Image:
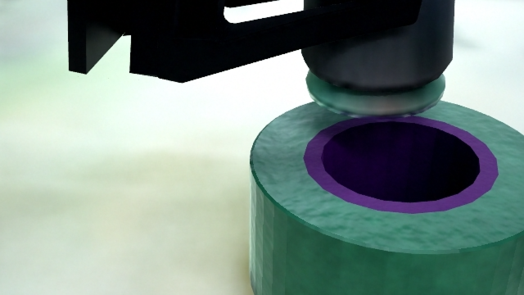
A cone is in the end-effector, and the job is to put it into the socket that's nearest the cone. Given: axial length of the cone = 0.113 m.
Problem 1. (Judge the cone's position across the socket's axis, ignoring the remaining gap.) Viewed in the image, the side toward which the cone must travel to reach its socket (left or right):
Right

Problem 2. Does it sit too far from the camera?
Yes.

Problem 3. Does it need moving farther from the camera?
No.

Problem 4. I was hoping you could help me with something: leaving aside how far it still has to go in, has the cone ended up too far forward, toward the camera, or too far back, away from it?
back
